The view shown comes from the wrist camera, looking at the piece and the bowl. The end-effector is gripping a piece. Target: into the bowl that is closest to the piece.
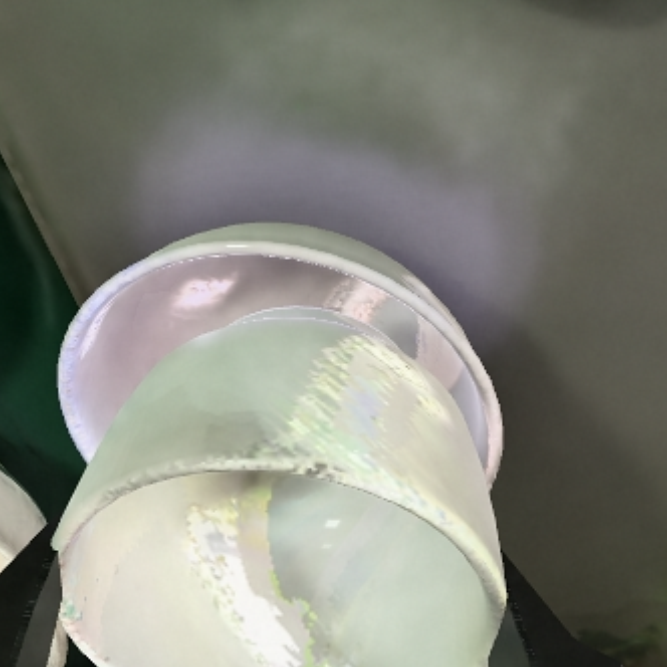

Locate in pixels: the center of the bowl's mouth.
(274, 430)

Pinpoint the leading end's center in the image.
(307, 392)

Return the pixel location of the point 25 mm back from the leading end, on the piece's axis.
(292, 494)

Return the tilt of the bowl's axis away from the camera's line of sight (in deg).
46°

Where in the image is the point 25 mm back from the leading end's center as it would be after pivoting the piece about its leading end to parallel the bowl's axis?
(281, 490)

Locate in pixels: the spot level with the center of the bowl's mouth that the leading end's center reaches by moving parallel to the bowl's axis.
(310, 378)

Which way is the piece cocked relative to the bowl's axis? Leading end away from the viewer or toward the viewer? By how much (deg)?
toward, 1°

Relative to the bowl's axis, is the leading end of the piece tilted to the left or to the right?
left

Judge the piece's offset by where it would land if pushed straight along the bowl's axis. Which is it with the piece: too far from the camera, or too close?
Too close to the camera, 16.1 mm.

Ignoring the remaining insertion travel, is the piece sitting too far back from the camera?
No.
